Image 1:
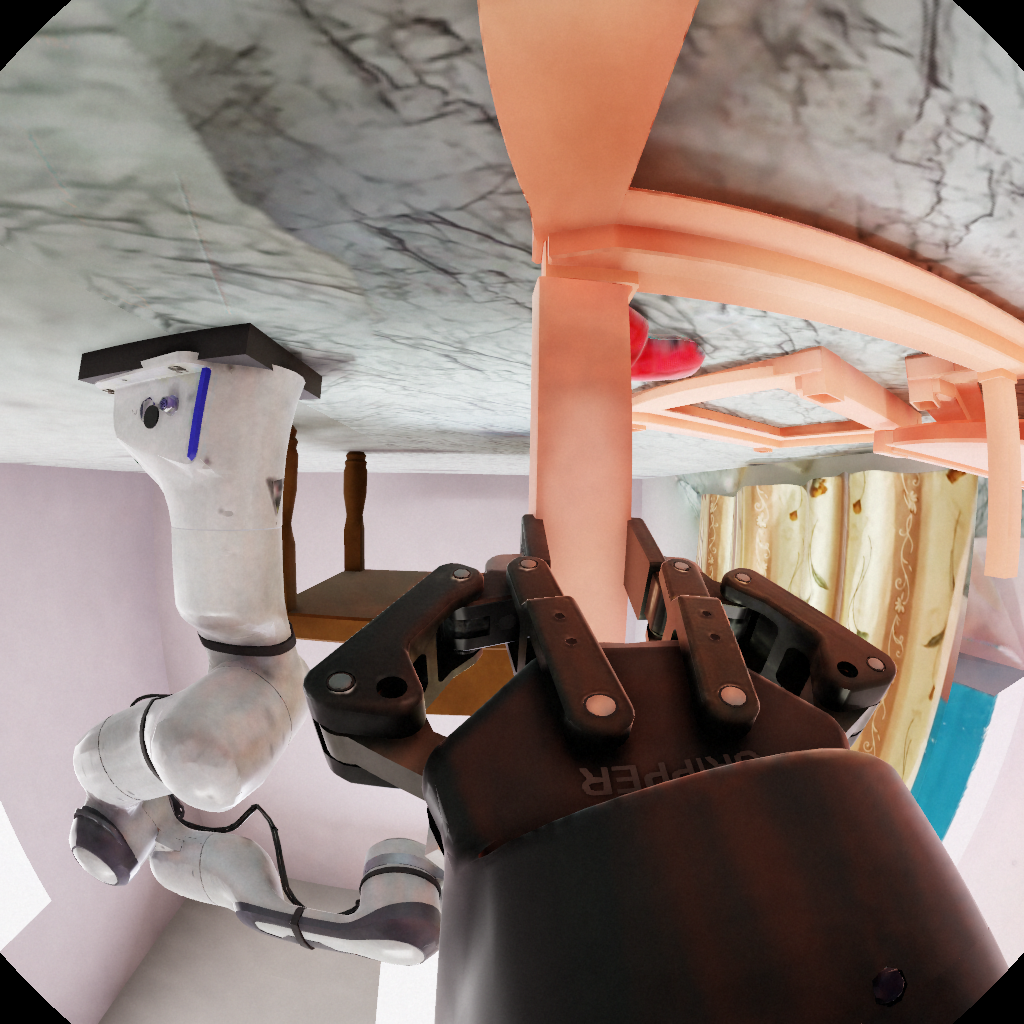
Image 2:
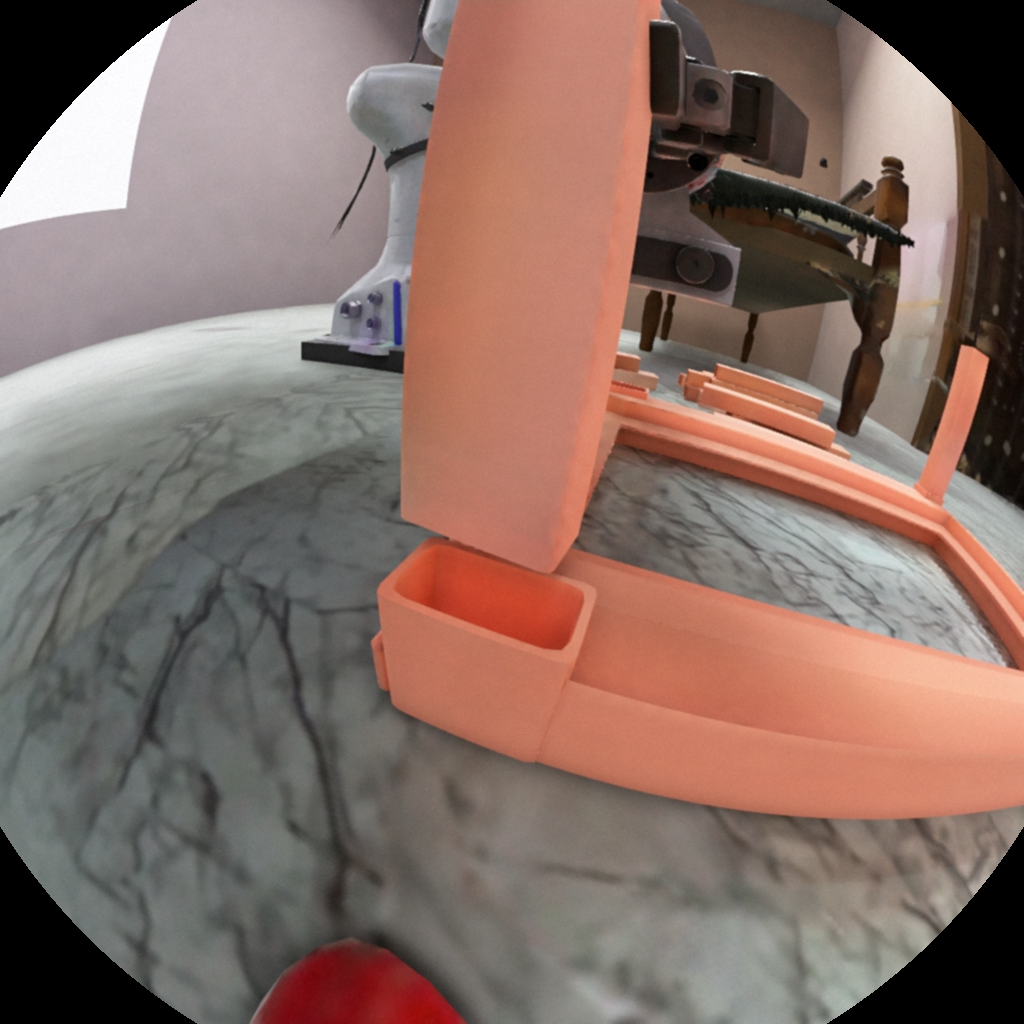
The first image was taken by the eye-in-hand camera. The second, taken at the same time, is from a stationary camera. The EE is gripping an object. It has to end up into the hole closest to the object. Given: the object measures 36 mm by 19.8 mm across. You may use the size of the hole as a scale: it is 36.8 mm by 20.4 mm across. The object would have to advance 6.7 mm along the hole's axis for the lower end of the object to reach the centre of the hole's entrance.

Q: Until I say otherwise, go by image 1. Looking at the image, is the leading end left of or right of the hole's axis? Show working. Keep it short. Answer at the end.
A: Leading end at (579, 290), hole at (588, 291)
Gap along the axis ≈ 6.7 mm
Pushed straight in, it lands at (578, 276)
Its miss has a component of 9.8 px left
Scale that way ≈ 2.37 px/mm
Offset = 9.8 / 2.37 = 4.1 mm
So: left
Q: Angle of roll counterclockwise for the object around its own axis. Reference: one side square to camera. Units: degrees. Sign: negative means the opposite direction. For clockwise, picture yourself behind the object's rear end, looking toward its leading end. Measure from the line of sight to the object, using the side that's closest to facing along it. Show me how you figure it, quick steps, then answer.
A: Across its leading end, its midline runs from (534, 287) to (621, 296)
Square to the camera, that would run from (534, 291) to (623, 291)
So it's rolled about 13° clockwise
So: -13
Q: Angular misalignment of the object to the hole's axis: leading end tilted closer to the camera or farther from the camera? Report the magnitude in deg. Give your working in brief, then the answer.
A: If it were straight, the object would be seen about 64° from end-on
It's seen about 63° from end-on
Its rear end leans 64 - 63 = 1° closer to the camera, so its leading end points farther from the camera
So: farther, 1 deg
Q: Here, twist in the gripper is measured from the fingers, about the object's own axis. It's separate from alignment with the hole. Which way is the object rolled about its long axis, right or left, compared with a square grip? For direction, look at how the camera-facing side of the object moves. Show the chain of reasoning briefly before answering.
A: Across its leading end, its midline runs from (534, 287) to (621, 296)
Square in the fingers, that would run from (534, 288) to (622, 294)
So it's rolled about 3° right
So: right
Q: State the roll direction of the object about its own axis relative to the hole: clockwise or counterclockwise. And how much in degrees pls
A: clockwise, 5 deg
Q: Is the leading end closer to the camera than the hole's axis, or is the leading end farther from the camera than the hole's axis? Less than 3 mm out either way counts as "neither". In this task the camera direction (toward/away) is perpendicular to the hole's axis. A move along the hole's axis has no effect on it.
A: closer
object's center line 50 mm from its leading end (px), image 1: (580, 409)
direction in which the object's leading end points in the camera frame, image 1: [0.02, -1.00, -0.01]
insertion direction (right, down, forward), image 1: [0.02, -1.00, -0.02]
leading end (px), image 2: (490, 524)
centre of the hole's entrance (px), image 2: (490, 591)
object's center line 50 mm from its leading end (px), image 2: (519, 285)
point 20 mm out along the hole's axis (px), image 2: (500, 504)
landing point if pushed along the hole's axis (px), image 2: (487, 548)
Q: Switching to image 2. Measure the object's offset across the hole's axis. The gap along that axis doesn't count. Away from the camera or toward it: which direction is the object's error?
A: Away from the camera.
